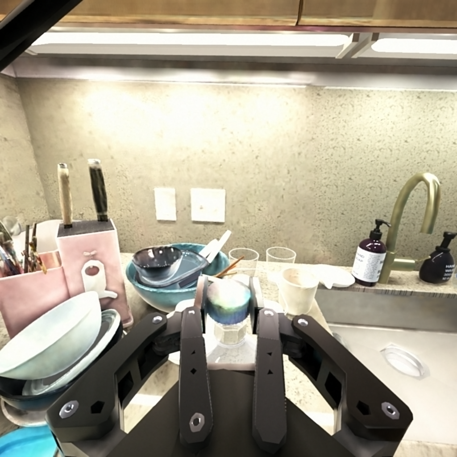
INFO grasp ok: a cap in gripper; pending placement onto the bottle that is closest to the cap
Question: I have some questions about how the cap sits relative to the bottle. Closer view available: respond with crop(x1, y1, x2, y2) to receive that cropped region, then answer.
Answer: crop(180, 270, 280, 370)
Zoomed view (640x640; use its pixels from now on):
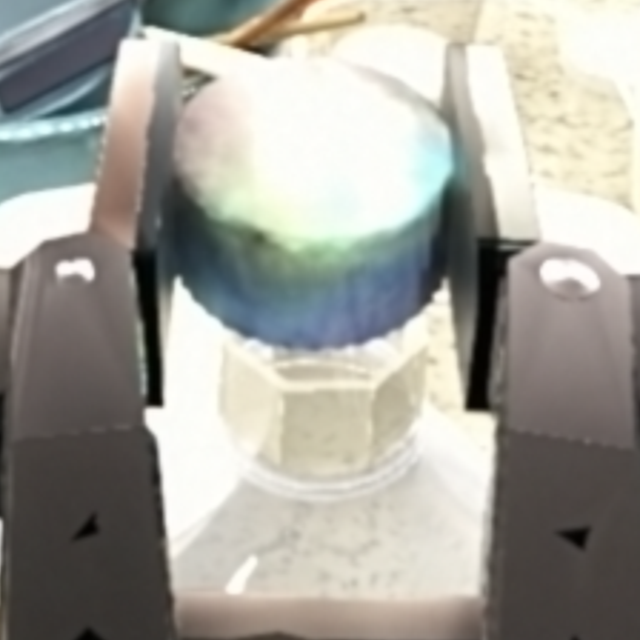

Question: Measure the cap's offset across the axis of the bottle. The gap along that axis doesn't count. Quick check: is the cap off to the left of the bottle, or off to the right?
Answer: It's off to the left.

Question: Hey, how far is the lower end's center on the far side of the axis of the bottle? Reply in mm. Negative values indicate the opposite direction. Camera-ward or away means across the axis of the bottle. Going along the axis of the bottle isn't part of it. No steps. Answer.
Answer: -9.2

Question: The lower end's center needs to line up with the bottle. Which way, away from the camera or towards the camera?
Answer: away

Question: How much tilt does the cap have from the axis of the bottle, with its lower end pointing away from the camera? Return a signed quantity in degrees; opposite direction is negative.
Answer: +4

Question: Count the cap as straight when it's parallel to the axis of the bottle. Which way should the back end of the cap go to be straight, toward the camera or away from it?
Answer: Away from the camera, by 4°.

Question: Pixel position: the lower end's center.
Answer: (310, 241)

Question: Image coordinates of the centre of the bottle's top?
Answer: (322, 311)

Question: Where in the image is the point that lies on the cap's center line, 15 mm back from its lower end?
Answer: (315, 140)

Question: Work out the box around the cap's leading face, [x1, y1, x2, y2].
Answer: [168, 147, 451, 354]

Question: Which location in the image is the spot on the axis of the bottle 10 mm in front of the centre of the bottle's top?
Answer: (325, 247)

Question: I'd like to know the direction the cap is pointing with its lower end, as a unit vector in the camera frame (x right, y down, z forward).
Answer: [-0.04, 0.92, 0.39]

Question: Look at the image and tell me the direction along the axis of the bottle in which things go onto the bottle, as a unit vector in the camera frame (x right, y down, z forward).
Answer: [-0.04, 0.95, 0.32]

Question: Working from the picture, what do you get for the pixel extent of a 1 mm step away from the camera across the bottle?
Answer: 5.5

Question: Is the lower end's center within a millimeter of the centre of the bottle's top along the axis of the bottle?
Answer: no

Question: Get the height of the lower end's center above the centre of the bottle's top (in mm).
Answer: 18.4 mm

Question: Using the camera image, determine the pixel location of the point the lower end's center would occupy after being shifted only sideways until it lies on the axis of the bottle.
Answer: (328, 192)
